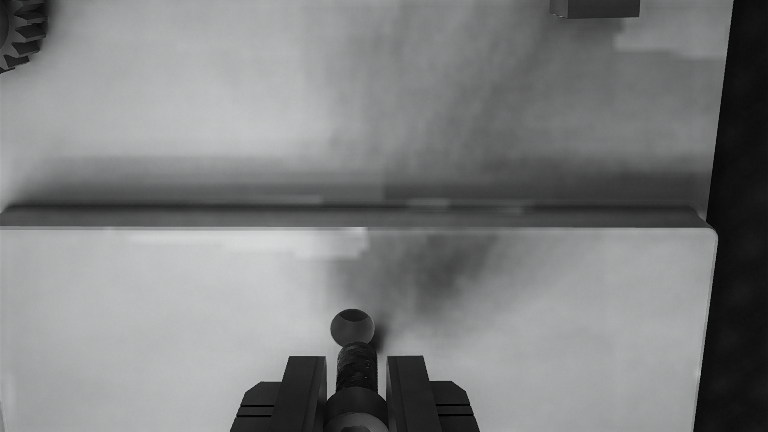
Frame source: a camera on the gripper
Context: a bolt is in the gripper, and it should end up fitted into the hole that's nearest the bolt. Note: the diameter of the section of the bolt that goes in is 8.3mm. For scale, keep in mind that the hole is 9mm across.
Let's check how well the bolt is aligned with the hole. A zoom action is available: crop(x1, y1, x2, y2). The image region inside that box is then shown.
crop(260, 222, 470, 432)
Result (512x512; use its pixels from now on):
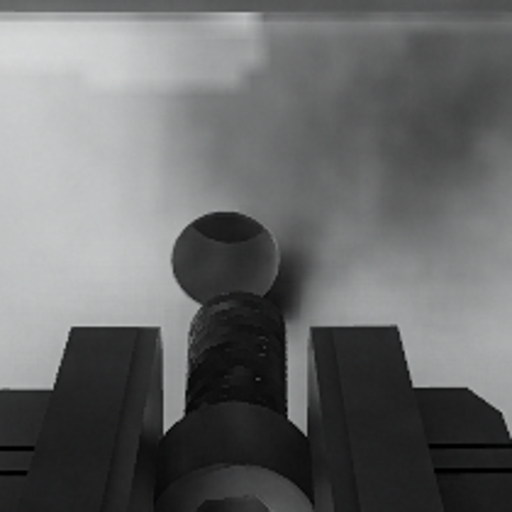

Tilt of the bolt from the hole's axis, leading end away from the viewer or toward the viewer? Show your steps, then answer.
Leading end at (237, 330)
20 mm back along its center line: (234, 469)
If it were straight, that would be at (230, 451)
The difference has a component of 18.0 px away from the viewer
At about 11.58 px/mm, that's 18.0 / 11.58 = 1.6 mm
Its back end leans asin(1.6 / 20) = 5° that way, so its leading end points toward the viewer
Answer: toward

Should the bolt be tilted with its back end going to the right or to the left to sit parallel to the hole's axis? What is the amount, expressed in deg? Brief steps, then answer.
Leading end at (237, 330)
20 mm back along its center line: (234, 469)
If it were straight, that would be at (230, 451)
The difference has a component of 4.9 px to the right
At about 13.09 px/mm, that's 4.9 / 13.09 = 0.4 mm
Its back end leans asin(0.4 / 20) = 1° that way, so its leading end points to the left
Answer: 1° left

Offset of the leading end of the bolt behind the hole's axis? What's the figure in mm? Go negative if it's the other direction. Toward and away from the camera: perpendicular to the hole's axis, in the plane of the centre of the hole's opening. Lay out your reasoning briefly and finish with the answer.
Leading end at (237, 330), hole at (225, 261)
Gap along the axis ≈ 1.9 mm
Pushed straight in, it lands at (238, 320)
Its miss has a component of 58.0 px away from the viewer
Scale that way ≈ 10.54 px/mm
Offset = 58.0 / 10.54 = 5.5 mm
Answer: 5.5

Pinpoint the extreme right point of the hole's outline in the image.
(278, 264)

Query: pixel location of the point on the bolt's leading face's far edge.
(234, 372)

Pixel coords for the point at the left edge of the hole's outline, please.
(172, 258)

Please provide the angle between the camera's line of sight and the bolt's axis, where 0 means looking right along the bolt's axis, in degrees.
32

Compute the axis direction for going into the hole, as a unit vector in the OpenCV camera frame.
[0.00, -0.30, 0.95]

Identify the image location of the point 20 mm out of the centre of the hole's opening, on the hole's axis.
(216, 373)

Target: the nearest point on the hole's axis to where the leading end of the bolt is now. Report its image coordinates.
(224, 271)
